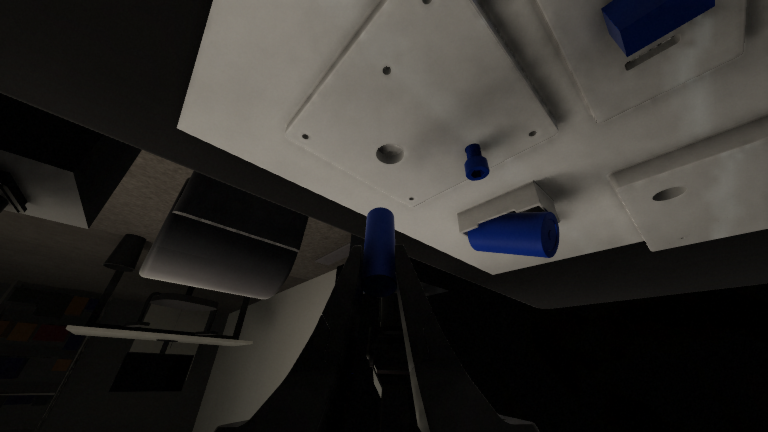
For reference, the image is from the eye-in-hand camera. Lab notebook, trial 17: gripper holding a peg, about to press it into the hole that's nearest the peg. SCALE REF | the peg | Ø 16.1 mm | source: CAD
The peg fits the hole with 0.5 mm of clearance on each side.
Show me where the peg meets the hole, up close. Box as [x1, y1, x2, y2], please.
[270, 80, 490, 300]
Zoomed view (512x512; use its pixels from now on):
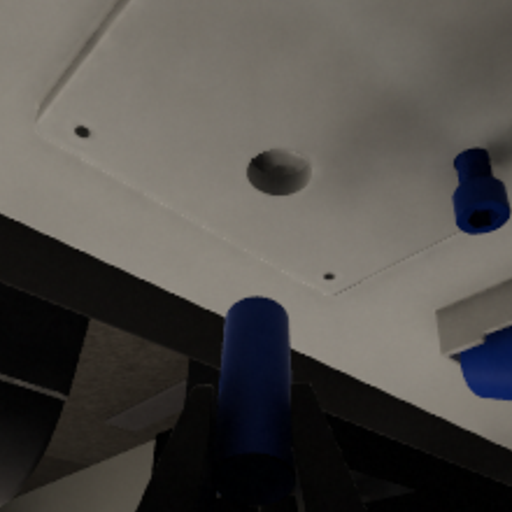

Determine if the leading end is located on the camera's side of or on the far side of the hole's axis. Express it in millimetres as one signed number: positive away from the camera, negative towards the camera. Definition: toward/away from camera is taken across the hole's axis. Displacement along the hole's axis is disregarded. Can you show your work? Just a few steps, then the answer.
Leading end at [257, 320], hole at [279, 173]
Gap along the axis ≈ 38.2 mm
Pushed straight in, it lands at [262, 204]
Its miss has a component of 31.1 px away from the camera
Scale that way ≈ 2.49 px/mm
Offset = 31.1 / 2.49 = 12.5 mm
Answer: +12.5

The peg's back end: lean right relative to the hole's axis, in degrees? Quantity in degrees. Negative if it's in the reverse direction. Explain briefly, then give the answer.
Leading end at [257, 320]
30 mm back along its center line: [255, 408]
If it were straight, that would be at [252, 435]
The difference has a component of 2.6 px right
At about 4.53 px/mm, that's 2.6 / 4.53 = 0.6 mm
Its back end leans asin(0.6 / 30) = 1° that way, so its leading end points left
Answer: +1

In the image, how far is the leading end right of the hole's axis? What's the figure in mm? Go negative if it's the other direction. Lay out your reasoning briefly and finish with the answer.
Leading end at [257, 320], hole at [279, 173]
Gap along the axis ≈ 38.2 mm
Pushed straight in, it lands at [262, 204]
Its miss has a component of 16.3 px left
Scale that way ≈ 3.64 px/mm
Offset = 16.3 / 3.64 = 4.5 mm
Answer: -4.5

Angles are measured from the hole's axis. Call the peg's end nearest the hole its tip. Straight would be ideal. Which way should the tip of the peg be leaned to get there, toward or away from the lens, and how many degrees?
Toward the lens, 22°

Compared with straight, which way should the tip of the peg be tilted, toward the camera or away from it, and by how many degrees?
Toward the camera, 22°
